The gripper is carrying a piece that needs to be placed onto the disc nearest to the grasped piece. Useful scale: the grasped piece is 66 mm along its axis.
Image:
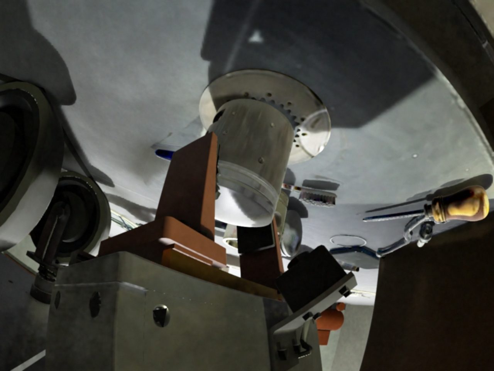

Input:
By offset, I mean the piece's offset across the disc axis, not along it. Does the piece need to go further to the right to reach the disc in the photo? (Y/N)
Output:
Y

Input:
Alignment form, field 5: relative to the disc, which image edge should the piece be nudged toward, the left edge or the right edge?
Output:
Right edge

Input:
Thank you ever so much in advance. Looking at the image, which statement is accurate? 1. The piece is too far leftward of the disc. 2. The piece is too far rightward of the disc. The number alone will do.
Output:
1

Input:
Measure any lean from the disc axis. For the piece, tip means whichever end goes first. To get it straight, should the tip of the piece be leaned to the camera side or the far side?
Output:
Lean it 1.6° to the far side.

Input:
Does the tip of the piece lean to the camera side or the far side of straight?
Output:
It leans to the camera side, by 1.6°.

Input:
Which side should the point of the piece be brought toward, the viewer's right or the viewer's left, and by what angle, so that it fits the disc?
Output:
The viewer's left, 3.2°

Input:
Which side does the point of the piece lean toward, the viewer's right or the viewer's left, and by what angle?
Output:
The viewer's right, 3.2°

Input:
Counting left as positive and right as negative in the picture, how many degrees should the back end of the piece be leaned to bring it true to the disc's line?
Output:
-3.2°
